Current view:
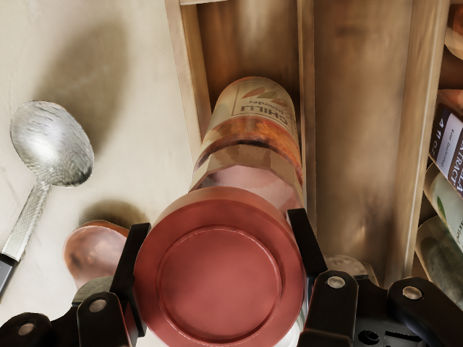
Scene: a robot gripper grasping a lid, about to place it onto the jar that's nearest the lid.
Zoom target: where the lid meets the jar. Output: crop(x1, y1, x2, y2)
crop(30, 67, 310, 347)
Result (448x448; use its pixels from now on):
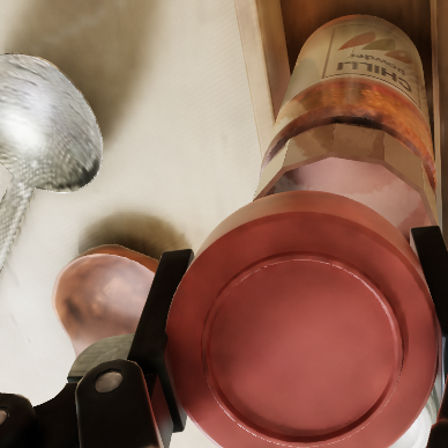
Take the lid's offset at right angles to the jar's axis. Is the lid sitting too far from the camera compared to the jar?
Yes
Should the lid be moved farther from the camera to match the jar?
No
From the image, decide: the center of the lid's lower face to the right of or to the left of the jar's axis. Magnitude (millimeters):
left, 6.4 mm
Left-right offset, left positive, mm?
6.4 mm
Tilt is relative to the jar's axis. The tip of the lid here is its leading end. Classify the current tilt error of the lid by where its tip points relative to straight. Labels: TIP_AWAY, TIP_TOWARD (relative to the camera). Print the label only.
TIP_AWAY
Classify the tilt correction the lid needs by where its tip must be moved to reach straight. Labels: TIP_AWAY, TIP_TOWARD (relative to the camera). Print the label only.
TIP_TOWARD
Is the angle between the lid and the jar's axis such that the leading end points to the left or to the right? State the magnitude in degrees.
left, 2 degrees
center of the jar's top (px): (342, 236)
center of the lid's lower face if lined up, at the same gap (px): (335, 305)
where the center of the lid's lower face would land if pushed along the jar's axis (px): (316, 243)
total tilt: 22 degrees
